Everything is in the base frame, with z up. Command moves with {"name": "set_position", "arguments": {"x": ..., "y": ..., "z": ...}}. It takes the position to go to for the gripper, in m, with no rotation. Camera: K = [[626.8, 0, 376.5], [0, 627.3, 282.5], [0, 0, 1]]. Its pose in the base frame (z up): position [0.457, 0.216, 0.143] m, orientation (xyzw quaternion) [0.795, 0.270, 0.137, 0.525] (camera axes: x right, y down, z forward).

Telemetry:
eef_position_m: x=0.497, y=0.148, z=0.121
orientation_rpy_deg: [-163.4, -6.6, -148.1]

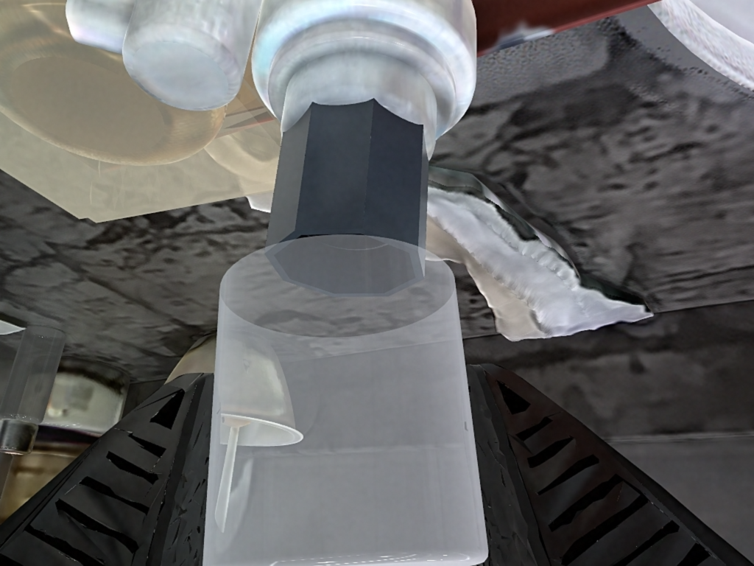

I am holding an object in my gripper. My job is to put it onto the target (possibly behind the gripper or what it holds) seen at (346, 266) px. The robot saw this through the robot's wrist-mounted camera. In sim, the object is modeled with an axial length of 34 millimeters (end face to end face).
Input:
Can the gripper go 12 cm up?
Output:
{"name": "set_position", "arguments": {"x": 0.497, "y": 0.148, "z": 0.241}}
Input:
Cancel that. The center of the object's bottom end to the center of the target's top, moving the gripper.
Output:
{"name": "set_position", "arguments": {"x": 0.504, "y": 0.137, "z": 0.111}}
